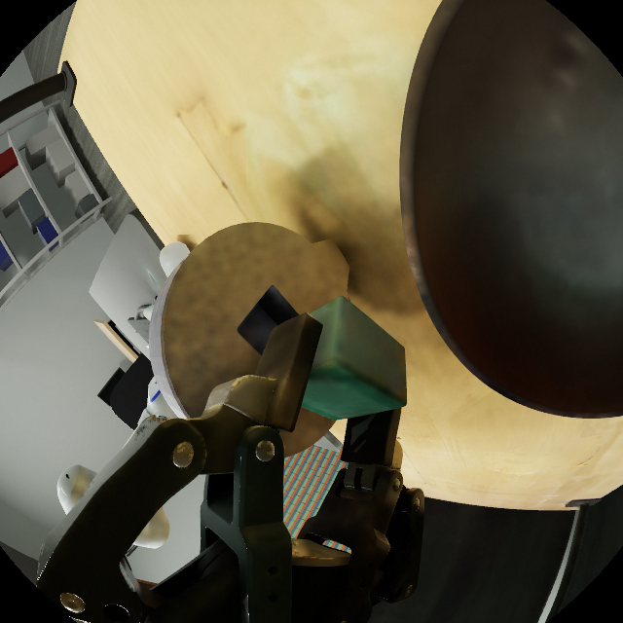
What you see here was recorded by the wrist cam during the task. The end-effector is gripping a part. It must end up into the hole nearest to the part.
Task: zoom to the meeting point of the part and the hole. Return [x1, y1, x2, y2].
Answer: [170, 220, 490, 540]
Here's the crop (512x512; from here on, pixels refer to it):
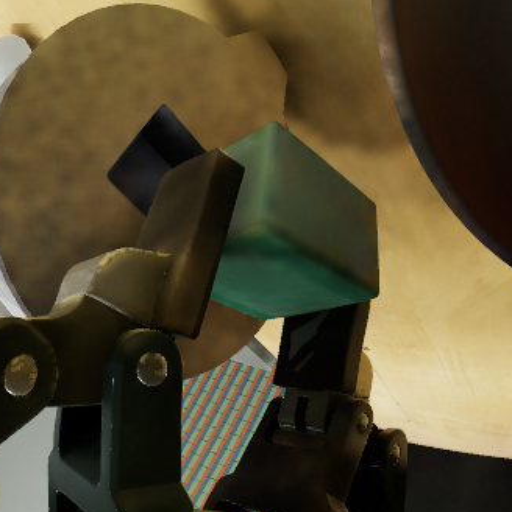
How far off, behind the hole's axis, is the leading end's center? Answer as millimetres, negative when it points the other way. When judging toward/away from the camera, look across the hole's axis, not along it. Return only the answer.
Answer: -2
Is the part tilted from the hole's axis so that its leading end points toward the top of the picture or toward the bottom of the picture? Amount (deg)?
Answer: Down, 15 degrees
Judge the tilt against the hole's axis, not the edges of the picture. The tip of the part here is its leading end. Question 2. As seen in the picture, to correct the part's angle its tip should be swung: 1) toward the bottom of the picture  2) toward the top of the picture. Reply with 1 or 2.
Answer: 2
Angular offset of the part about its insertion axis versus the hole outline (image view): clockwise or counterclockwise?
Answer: counterclockwise
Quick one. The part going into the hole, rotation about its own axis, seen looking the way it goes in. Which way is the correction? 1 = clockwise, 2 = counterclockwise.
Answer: 1
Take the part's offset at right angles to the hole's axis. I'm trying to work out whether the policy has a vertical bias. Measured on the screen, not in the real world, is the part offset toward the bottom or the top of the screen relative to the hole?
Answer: Bottom
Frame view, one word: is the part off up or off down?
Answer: down
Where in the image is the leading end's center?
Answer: (216, 254)
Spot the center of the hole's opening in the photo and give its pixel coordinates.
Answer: (184, 189)
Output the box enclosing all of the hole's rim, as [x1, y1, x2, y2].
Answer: [104, 101, 246, 273]
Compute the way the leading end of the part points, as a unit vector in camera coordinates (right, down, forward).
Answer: [-0.68, 0.39, 0.62]
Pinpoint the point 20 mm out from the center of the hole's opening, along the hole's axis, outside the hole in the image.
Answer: (232, 183)
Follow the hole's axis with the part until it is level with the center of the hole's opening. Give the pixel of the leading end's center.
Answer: (180, 252)
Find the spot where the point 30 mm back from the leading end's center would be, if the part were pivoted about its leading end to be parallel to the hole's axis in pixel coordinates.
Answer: (311, 258)
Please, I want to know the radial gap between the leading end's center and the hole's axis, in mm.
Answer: 19 mm
